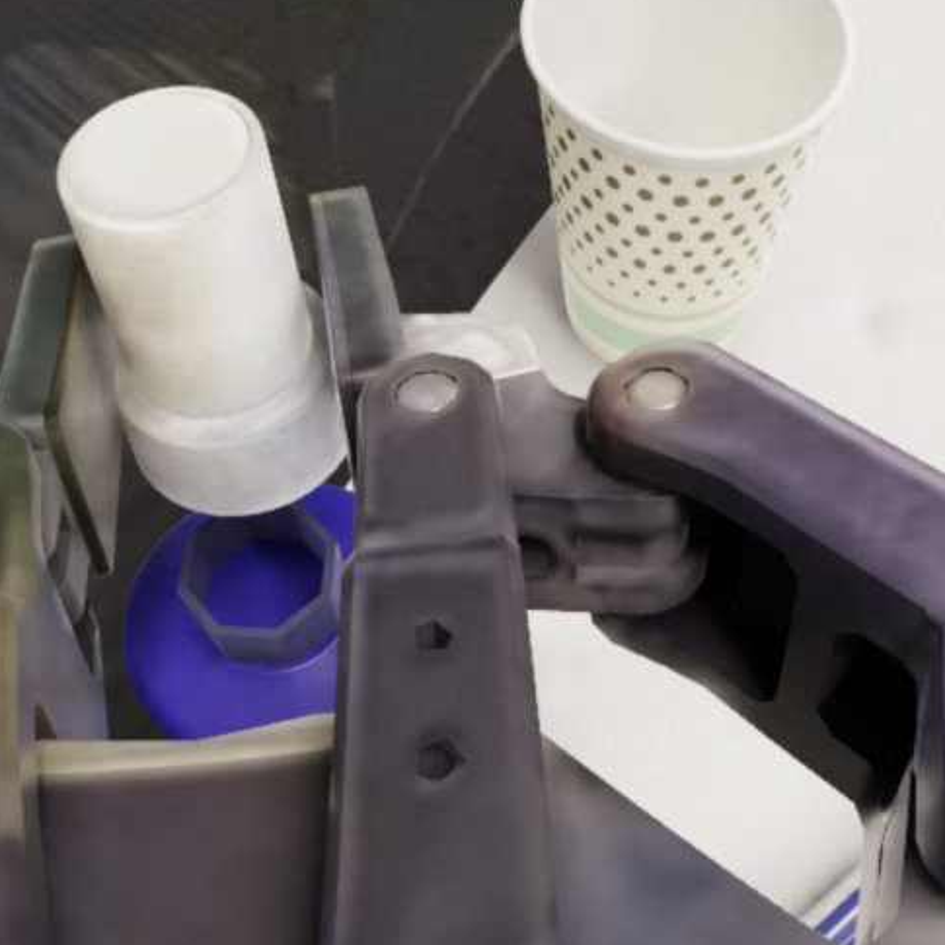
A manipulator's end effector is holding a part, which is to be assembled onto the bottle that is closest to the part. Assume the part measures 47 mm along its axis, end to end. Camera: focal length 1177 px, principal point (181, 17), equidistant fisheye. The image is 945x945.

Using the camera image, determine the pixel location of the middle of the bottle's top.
(256, 566)
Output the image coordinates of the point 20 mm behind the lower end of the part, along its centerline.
(212, 322)
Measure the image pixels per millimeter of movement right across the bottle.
7.1
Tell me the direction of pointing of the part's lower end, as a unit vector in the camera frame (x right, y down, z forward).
[0.22, 0.81, 0.55]
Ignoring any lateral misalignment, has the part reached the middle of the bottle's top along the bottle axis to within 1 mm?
No
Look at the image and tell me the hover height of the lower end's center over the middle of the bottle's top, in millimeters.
25.7
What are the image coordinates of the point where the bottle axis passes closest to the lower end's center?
(221, 484)
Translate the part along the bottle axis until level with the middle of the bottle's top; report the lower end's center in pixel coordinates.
(275, 509)
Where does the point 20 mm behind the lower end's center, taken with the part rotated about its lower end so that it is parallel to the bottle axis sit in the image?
(212, 333)
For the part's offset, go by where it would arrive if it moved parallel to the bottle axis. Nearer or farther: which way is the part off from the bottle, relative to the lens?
Farther
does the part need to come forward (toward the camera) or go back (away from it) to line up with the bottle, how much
forward, 7.6 mm
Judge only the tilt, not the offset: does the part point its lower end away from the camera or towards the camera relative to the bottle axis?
Towards
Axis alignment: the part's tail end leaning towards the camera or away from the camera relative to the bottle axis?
Away
